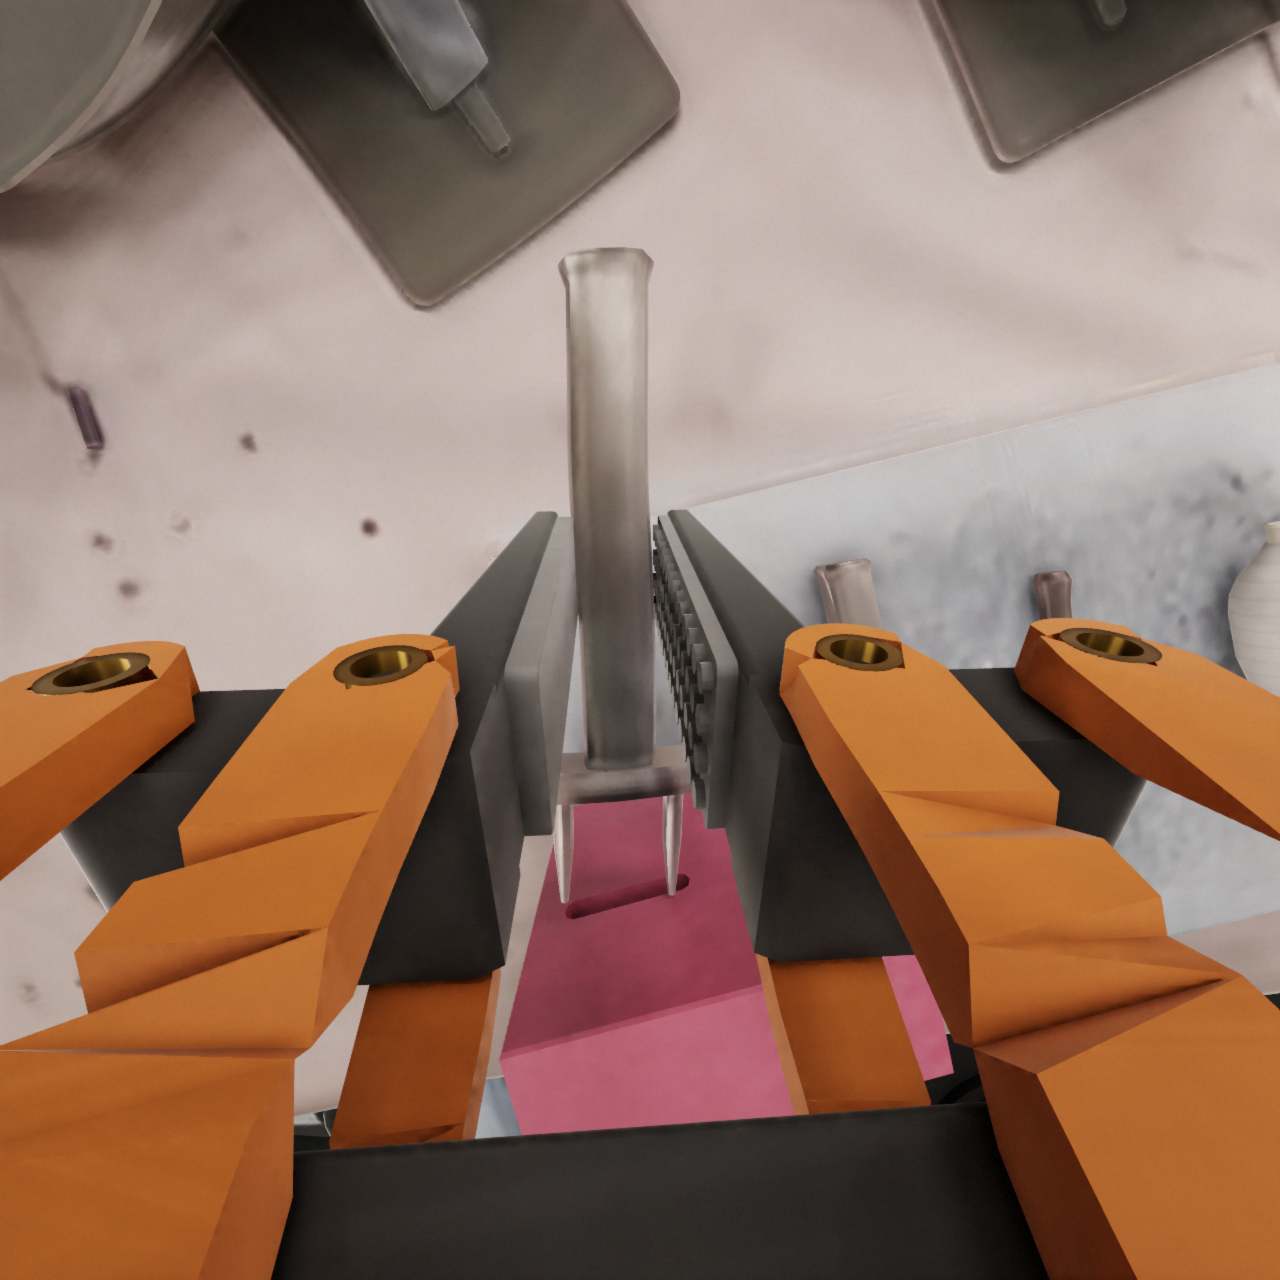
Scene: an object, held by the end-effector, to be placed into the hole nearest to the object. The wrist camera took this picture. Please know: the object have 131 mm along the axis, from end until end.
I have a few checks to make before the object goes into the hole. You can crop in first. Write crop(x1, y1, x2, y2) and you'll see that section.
crop(200, 490, 830, 1120)
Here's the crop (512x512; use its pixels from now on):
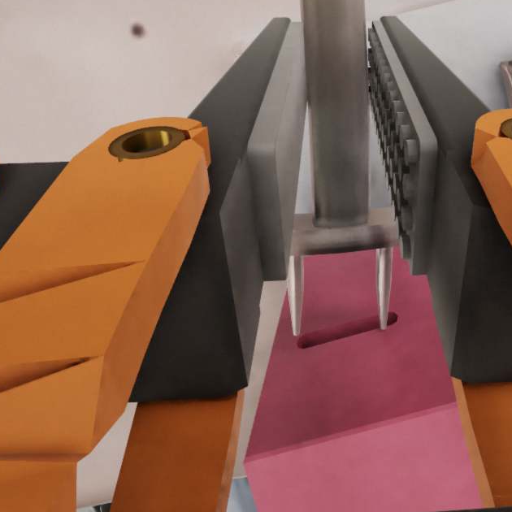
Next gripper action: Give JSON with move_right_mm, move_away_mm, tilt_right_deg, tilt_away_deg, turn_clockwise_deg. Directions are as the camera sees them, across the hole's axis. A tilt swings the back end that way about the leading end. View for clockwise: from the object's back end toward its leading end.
{"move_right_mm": 2.1, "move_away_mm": 4.6, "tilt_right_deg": -12, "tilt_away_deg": 7, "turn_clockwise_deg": 0}
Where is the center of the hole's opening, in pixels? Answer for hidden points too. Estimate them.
[347, 329]
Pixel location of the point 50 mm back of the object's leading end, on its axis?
[334, 159]
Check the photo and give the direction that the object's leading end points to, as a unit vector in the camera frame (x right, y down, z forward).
[0.02, 0.98, 0.20]
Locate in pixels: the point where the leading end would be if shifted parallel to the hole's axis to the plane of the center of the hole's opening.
[342, 340]
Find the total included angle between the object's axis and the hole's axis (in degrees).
13.7 deg
